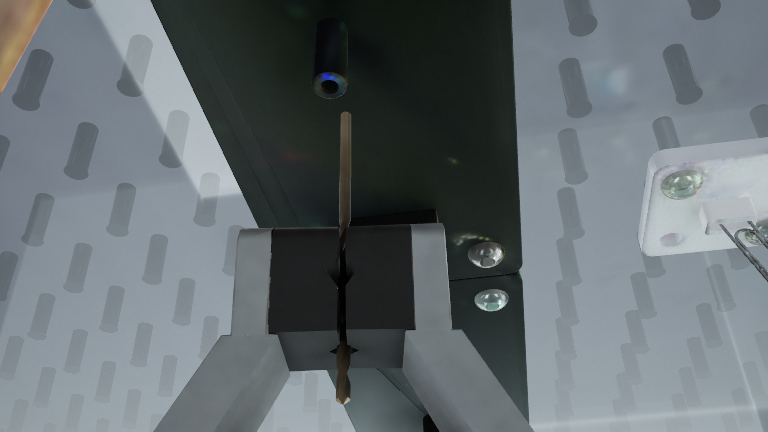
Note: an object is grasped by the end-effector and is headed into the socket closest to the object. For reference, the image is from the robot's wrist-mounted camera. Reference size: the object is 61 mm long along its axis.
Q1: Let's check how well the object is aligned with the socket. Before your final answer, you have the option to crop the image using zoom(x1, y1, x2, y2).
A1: zoom(220, 40, 440, 260)
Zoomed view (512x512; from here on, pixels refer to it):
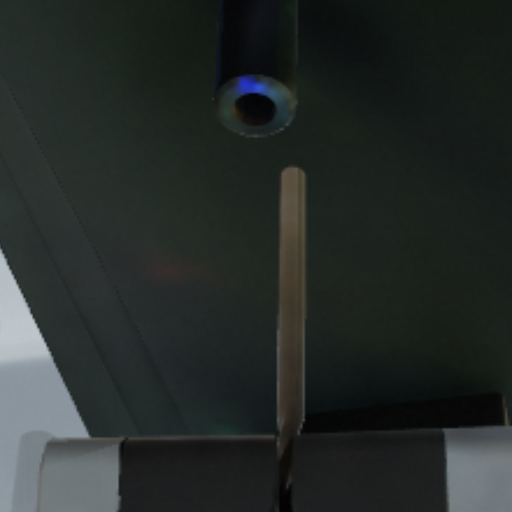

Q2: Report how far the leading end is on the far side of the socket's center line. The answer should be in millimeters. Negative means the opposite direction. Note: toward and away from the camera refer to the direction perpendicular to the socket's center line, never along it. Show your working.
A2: Leading end at x=293, y=174, socket at x=254, y=109
Gap along the axis ≈ 7.2 mm
Pushed straight in, it lands at x=293, y=112
Its miss has a component of 1.6 px away from the camera
Scale that way ≈ 8.9 px/mm
Offset = 1.6 / 8.9 = 0.2 mm
Answer: +0.2

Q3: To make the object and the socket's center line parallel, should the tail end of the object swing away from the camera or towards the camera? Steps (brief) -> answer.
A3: Leading end at x=293, y=174
30 mm back along its center line: x=290, y=448
If it were straight, that would be at x=289, y=478
The difference has a component of 27.3 px towards the camera
At about 8.41 px/mm, that's 27.3 / 8.41 = 3.2 mm
Its tail end leans asin(3.2 / 30) = 6° that way, so its leading end points away from the camera
Answer: away
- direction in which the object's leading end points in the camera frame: [-0.03, -0.72, 0.69]
